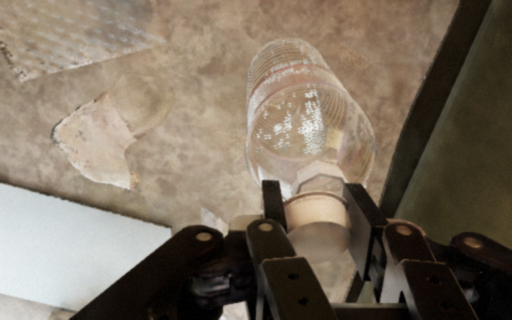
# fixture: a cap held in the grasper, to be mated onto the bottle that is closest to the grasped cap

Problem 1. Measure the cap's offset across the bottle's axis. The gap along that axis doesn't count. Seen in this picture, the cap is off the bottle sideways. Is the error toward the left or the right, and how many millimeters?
Toward the left, 6 mm
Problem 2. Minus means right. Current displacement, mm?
6 mm
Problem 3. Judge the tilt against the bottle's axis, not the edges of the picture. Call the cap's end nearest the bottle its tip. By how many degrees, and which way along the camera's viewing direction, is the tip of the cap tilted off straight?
16° toward the camera
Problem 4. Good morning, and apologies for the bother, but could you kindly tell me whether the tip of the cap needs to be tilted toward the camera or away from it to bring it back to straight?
Away
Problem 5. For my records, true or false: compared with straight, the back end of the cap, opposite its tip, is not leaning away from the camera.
False
